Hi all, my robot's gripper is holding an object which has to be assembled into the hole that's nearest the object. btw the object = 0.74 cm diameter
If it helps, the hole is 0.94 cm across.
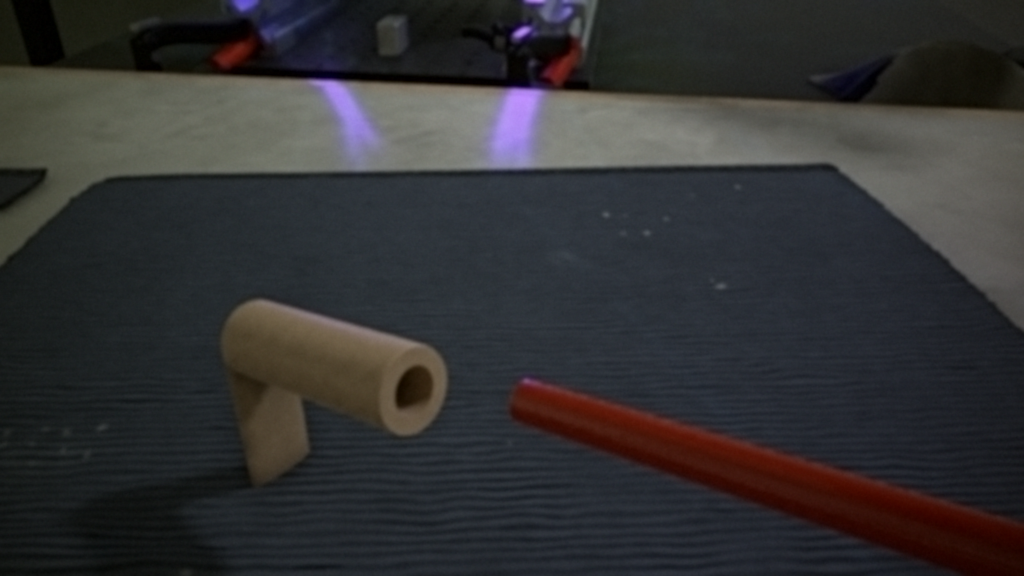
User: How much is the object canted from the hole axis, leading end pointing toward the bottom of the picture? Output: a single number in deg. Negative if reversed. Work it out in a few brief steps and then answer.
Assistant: Leading end at x=523, y=401
50 mm back along its center line: x=833, y=499
If it were straight, that would be at x=833, y=497
The difference has a component of 2.3 px toward the bottom of the picture
At about 8.1 px/mm, that's 2.3 / 8.1 = 0.3 mm
Its tail end leans asin(0.3 / 50) = 0° that way
Final answer: 0

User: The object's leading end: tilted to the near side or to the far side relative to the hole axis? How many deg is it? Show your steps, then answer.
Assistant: Leading end at x=523, y=401
50 mm back along its center line: x=833, y=499
If it were straight, that would be at x=833, y=497
The difference has a component of 0.9 px to the far side
At about 2.22 px/mm, that's 0.9 / 2.22 = 0.4 mm
Its tail end leans asin(0.4 / 50) = 0° that way
Final answer: 0°

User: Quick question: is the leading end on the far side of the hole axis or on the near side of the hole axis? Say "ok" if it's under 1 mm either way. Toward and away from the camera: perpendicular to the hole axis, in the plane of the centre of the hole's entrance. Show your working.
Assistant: Leading end at x=523, y=401, hole at x=414, y=390
Gap along the axis ≈ 20.9 mm
Pushed straight in, it lands at x=434, y=373
Its miss has a component of 13.5 px to the far side
Scale that way ≈ 3.84 px/mm
Offset = 13.5 / 3.84 = 3.5 mm
Final answer: far side
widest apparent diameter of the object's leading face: 45 px
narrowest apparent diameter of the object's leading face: 26 px
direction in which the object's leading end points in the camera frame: [-0.77, -0.16, 0.62]
